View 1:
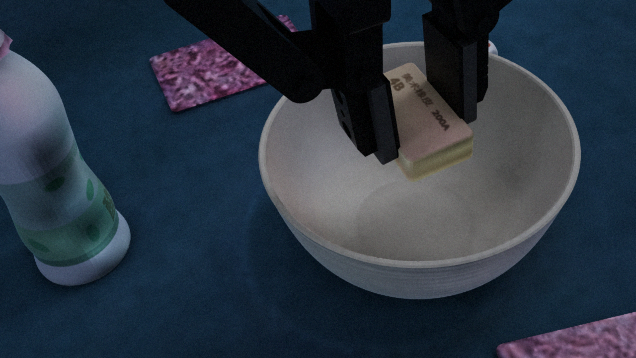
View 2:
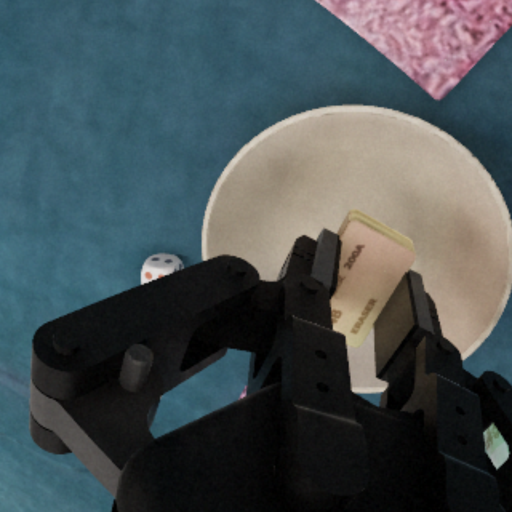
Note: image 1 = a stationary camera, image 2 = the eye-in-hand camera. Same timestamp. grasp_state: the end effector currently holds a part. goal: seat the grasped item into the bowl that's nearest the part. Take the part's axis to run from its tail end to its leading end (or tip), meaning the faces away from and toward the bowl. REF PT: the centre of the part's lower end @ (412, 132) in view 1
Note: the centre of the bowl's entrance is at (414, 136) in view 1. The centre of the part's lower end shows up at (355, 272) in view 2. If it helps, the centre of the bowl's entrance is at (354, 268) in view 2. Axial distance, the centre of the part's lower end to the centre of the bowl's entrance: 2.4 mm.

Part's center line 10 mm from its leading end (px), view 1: (411, 113)
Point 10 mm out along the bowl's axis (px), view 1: (414, 116)
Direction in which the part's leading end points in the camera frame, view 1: [0.15, 0.59, 0.79]
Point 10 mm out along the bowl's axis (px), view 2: (351, 281)
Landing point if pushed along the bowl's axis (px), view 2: (355, 269)
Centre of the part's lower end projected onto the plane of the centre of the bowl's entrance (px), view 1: (412, 136)

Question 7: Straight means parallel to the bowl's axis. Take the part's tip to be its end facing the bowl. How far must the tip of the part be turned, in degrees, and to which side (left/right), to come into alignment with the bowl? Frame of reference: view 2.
6 degrees, right

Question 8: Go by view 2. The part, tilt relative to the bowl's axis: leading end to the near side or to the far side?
Far side

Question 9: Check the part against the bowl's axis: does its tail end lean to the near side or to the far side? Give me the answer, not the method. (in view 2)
Near side

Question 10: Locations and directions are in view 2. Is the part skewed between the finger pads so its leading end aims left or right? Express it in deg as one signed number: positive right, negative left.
1

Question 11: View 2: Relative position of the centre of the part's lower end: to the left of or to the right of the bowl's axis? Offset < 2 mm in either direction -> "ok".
ok

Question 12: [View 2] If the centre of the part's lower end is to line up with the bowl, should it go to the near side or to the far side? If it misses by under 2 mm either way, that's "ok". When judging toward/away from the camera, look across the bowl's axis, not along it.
ok

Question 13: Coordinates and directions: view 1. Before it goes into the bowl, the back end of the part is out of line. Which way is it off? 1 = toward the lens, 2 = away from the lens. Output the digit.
1

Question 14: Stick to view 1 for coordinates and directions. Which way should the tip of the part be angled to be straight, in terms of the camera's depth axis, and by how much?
Toward the camera, 6°

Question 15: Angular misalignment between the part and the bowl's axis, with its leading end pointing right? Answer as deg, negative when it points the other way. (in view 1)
2

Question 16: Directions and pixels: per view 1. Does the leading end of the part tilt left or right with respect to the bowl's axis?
Right
